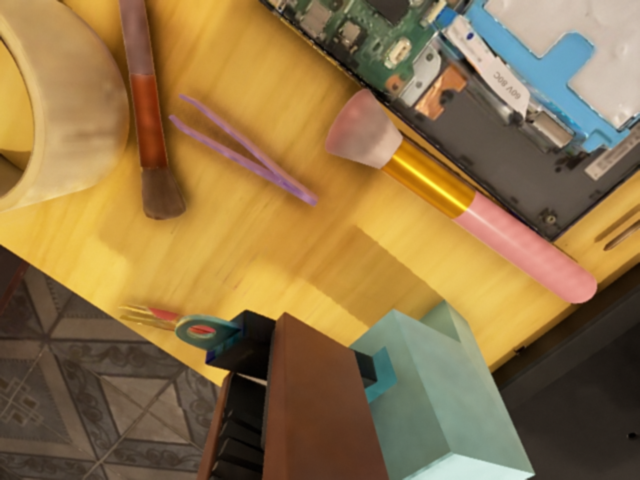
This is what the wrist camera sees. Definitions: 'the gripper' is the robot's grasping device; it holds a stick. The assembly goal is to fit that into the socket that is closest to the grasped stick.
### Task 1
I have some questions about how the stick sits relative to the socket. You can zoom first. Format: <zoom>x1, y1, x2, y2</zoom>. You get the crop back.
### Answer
<zoom>220, 160, 540, 480</zoom>
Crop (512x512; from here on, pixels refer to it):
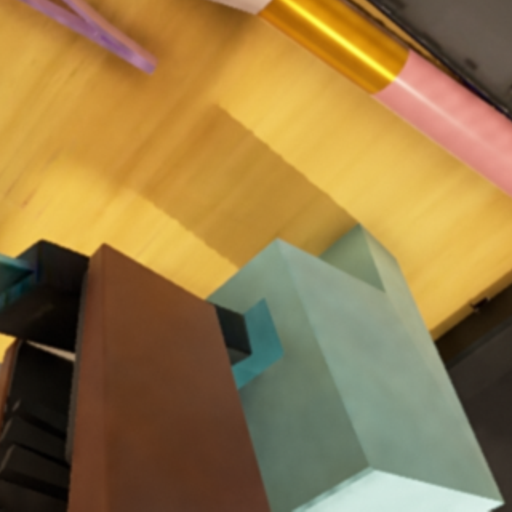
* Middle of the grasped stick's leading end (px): (220, 351)
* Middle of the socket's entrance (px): (236, 353)
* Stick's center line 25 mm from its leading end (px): (135, 323)
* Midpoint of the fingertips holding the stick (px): (108, 332)
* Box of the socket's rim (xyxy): [195, 296, 285, 411]
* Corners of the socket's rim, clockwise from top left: (195, 352), (264, 296), (285, 355), (208, 411)
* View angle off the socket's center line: 46°
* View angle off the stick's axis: 46°
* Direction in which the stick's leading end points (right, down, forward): [0.75, 0.43, 0.50]
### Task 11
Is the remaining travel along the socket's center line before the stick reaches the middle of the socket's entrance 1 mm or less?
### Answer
Yes
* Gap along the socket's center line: 0.4 mm
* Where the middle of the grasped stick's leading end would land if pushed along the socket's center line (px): (222, 352)
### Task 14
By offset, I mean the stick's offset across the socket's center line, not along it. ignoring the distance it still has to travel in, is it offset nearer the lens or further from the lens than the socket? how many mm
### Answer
further from the lens, 4.5 mm
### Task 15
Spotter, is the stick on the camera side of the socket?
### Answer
No
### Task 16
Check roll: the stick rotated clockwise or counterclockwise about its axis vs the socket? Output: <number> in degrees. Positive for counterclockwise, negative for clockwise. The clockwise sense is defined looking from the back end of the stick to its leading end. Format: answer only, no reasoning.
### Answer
-7
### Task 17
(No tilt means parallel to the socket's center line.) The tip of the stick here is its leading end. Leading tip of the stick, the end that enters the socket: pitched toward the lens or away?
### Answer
Away
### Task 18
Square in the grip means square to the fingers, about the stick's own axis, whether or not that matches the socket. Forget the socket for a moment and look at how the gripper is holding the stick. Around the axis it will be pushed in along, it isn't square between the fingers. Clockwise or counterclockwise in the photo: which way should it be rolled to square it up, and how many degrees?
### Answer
counterclockwise, 11 degrees
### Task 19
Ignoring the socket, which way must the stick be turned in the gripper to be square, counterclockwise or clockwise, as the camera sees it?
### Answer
It must be turned counterclockwise in the gripper.
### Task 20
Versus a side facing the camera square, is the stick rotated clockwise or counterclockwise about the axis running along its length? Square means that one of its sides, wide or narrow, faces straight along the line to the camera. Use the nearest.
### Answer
Counterclockwise
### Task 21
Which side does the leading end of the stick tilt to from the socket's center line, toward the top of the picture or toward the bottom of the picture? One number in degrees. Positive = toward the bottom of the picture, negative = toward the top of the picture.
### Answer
0
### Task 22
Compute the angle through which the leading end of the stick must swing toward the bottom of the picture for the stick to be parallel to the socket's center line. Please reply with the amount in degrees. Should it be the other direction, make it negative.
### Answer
0
